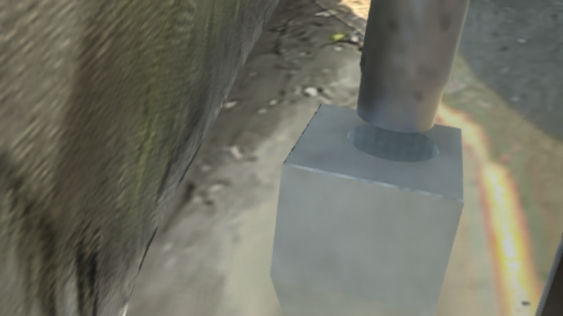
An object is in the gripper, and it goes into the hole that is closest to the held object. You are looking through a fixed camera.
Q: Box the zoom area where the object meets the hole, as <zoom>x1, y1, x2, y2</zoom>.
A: <zoom>250, 0, 520, 270</zoom>
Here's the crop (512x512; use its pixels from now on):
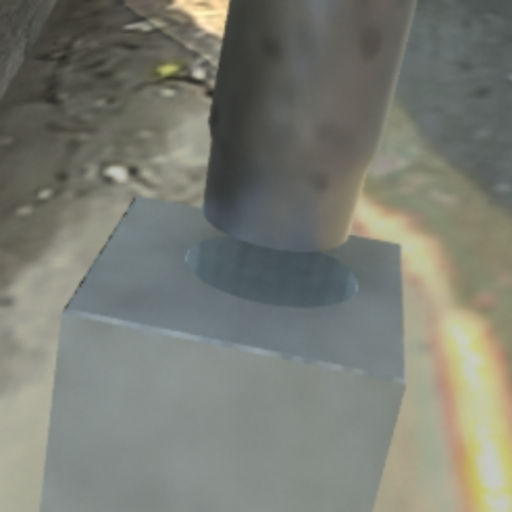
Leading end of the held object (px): [274, 220]
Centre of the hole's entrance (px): [271, 269]
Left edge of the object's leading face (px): [202, 206]
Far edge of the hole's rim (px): [276, 238]
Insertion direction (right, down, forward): [-0.10, 0.90, 0.43]
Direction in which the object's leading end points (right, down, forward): [-0.11, 0.89, 0.45]
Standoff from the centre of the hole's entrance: 7.8 mm
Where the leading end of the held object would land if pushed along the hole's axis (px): [266, 264]
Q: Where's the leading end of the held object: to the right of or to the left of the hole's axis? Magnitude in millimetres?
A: Left, 0.9 mm
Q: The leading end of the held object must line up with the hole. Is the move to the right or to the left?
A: Right
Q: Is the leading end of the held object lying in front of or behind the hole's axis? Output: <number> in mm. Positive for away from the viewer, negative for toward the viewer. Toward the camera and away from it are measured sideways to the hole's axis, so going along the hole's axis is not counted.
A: +1.9
